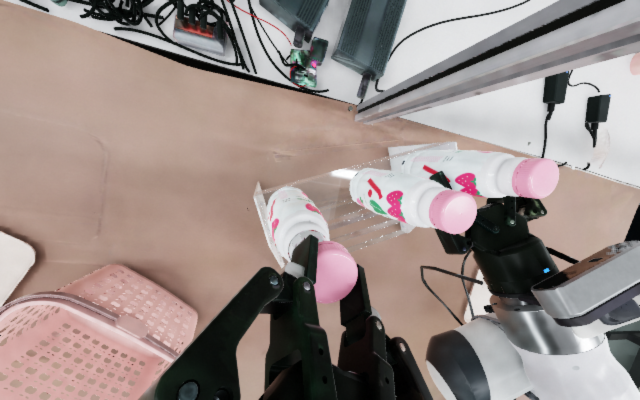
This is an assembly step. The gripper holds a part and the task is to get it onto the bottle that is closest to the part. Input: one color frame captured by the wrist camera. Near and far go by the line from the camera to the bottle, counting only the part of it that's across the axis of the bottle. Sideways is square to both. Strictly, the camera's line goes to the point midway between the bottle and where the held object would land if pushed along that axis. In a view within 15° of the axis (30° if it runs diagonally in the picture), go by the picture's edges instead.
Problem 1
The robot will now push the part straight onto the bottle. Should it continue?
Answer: Not yet. Shift the part 5 mm left and 3 mm toward the camera. Then push it straight on.
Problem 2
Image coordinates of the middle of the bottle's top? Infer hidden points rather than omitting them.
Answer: (311, 256)
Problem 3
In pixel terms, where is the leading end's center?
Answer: (324, 266)
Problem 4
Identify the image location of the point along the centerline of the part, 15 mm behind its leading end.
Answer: (330, 277)
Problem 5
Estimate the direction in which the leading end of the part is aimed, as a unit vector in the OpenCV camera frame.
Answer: [-0.23, -0.22, 0.95]
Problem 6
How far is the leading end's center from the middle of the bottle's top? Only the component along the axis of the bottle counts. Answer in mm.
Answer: 18 mm
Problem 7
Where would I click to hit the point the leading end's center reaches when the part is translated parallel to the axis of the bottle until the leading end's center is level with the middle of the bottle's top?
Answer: (319, 256)
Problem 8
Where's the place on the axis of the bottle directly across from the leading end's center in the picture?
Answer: (316, 266)
